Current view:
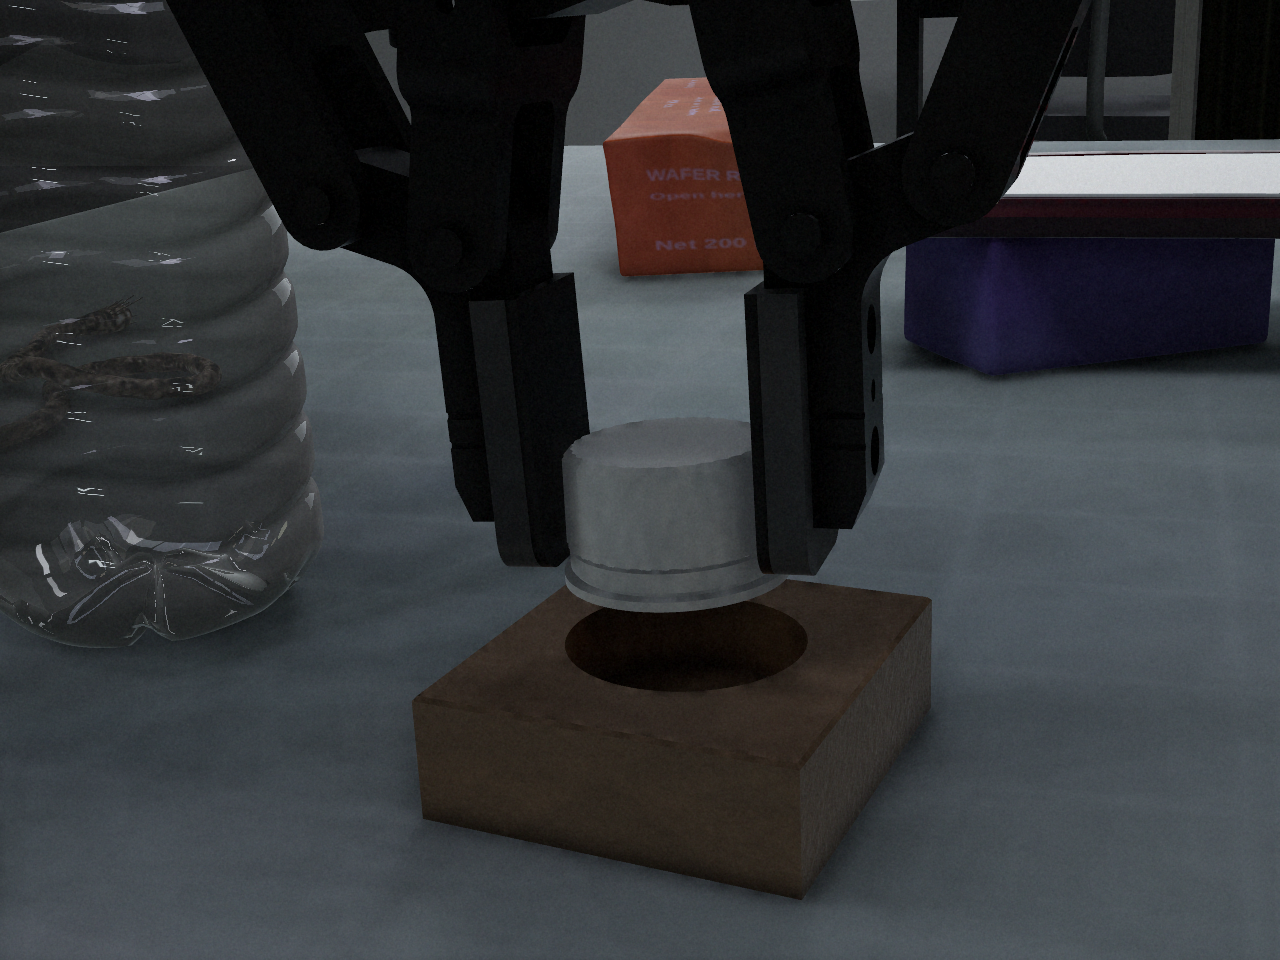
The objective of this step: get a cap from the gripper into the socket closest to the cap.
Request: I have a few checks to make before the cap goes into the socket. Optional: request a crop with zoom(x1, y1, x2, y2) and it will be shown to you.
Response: zoom(440, 350, 860, 770)
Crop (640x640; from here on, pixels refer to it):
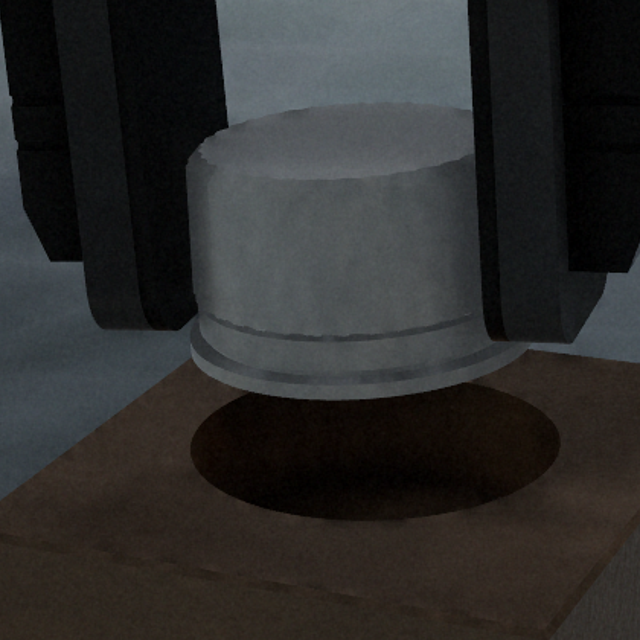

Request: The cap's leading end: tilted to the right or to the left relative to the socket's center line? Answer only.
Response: right

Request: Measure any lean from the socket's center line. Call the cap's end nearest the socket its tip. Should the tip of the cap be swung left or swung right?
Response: It should be swung left.

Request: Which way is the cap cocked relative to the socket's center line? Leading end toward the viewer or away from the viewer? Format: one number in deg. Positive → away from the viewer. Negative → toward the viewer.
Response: -1

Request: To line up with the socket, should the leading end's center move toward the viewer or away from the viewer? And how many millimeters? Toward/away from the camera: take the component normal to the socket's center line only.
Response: away, 1.5 mm

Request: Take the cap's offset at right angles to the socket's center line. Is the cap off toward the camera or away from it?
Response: toward

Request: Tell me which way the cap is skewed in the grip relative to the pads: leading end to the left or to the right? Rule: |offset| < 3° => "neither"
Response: neither
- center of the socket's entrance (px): (374, 440)
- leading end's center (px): (362, 336)
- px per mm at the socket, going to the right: 10.8
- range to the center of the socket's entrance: 23.2 cm
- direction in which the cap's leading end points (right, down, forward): [0.08, 0.96, 0.28]
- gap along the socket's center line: 10.9 mm
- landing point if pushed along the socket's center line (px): (366, 446)
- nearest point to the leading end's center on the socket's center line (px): (370, 330)
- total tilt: 2°
